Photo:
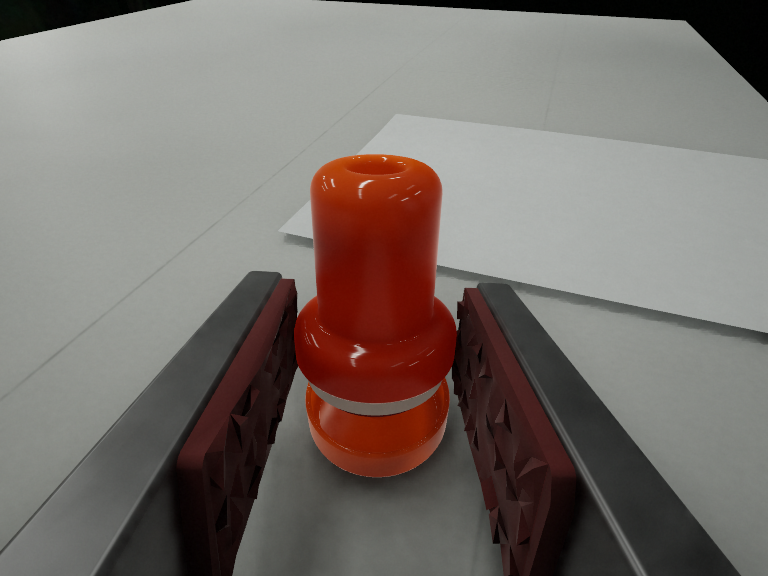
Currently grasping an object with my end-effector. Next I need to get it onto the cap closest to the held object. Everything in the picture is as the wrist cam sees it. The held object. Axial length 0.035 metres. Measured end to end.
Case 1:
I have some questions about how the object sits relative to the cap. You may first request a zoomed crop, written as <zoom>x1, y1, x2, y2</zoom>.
<zoom>120, 90, 590, 560</zoom>
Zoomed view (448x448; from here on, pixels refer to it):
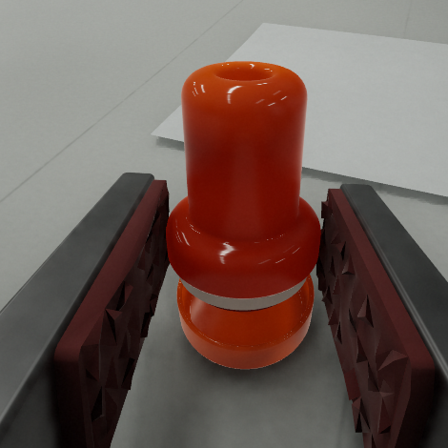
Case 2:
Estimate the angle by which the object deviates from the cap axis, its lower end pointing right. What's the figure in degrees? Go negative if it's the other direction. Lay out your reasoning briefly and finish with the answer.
Lower end at [243, 270]
30 mm back along its center line: [244, 108]
If it were straight, that would be at [241, 125]
The difference has a component of 3.1 px right
At about 7.2 px/mm, that's 3.1 / 7.2 = 0.4 mm
Its top leans asin(0.4 / 30) = 1° that way, so its lower end points left
Final answer: -1
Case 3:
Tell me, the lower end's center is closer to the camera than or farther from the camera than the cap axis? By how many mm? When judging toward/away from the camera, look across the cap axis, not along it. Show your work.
Lower end at [243, 270], cap at [245, 286]
Gap along the axis ≈ 4.1 mm
Pushed straight on, it lands at [243, 284]
Its miss has a component of 1.7 px farther from the camera
Scale that way ≈ 4.41 px/mm
Offset = 1.7 / 4.41 = 0.4 mm
Final answer: farther, 0.4 mm
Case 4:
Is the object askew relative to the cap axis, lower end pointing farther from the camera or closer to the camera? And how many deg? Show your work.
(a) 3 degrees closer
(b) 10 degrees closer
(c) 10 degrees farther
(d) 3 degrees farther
Lower end at [243, 270]
30 mm back along its center line: [244, 108]
If it were straight, that would be at [241, 125]
The difference has a component of 19.0 px farther from the camera
At about 3.67 px/mm, that's 19.0 / 3.67 = 5.2 mm
Its top leans asin(5.2 / 30) = 10° that way, so its lower end points closer to the camera
Final answer: b
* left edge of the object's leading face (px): [181, 270]
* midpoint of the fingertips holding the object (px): [245, 226]
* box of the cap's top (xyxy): [176, 236, 314, 349]
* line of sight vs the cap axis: 37 degrees
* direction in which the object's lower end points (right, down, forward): [-0.01, 0.87, 0.50]
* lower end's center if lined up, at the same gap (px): [245, 271]
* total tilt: 10 degrees
